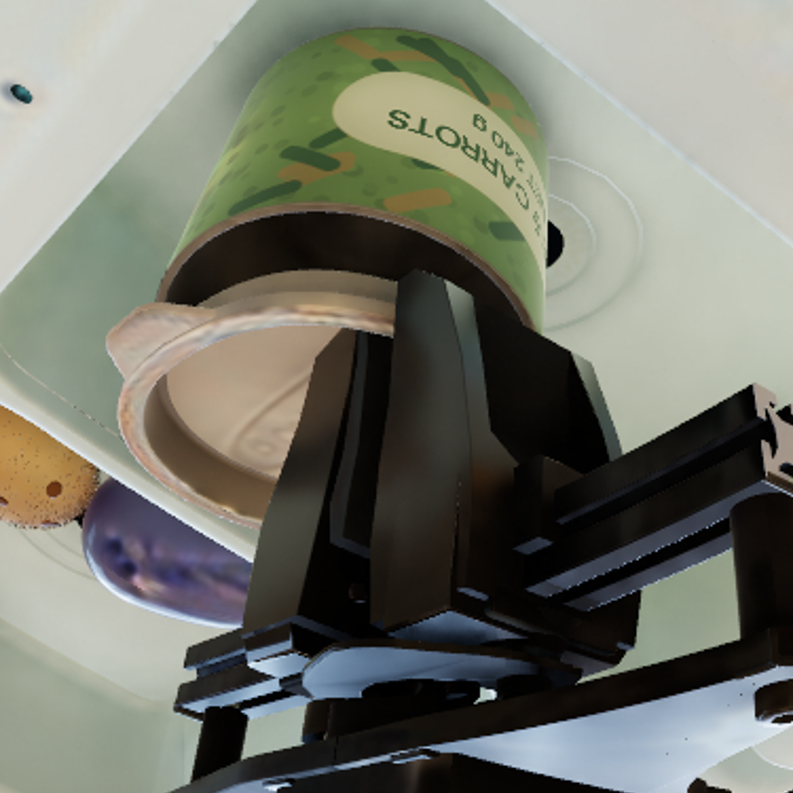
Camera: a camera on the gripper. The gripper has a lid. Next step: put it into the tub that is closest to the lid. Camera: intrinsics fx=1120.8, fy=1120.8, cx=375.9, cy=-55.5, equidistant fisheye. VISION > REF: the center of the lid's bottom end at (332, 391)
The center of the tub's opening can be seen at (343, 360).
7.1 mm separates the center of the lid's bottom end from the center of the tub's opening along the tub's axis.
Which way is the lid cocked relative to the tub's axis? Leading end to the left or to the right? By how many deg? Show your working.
Leading end at (332, 391)
10 mm back along its center line: (325, 444)
If it were straight, that would be at (320, 438)
The difference has a component of 6.8 px to the right
At about 6.84 px/mm, that's 6.8 / 6.84 = 1.0 mm
Its back end leans asin(1.0 / 10) = 6° that way, so its leading end points to the left
Answer: Left, 6°
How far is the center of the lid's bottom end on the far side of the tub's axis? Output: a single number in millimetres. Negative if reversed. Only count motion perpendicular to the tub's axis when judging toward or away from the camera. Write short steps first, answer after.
Leading end at (332, 391), tub at (343, 360)
Gap along the axis ≈ 7.1 mm
Pushed straight in, it lands at (340, 360)
Its miss has a component of 0.8 px further from the camera
Scale that way ≈ 4.37 px/mm
Offset = 0.8 / 4.37 = 0.2 mm
Answer: 0.2
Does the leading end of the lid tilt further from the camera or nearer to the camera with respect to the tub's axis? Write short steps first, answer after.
Leading end at (332, 391)
10 mm back along its center line: (325, 444)
If it were straight, that would be at (320, 438)
The difference has a component of 5.5 px further from the camera
At about 4.29 px/mm, that's 5.5 / 4.29 = 1.3 mm
Its back end leans asin(1.3 / 10) = 7° that way, so its leading end points nearer to the camera
Answer: Nearer
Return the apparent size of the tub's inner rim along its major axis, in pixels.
371 px
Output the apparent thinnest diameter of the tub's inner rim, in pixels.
257 px
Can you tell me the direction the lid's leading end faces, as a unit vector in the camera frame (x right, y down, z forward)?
[0.07, -0.52, 0.85]
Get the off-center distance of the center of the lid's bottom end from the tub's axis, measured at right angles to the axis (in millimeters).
0.5 mm
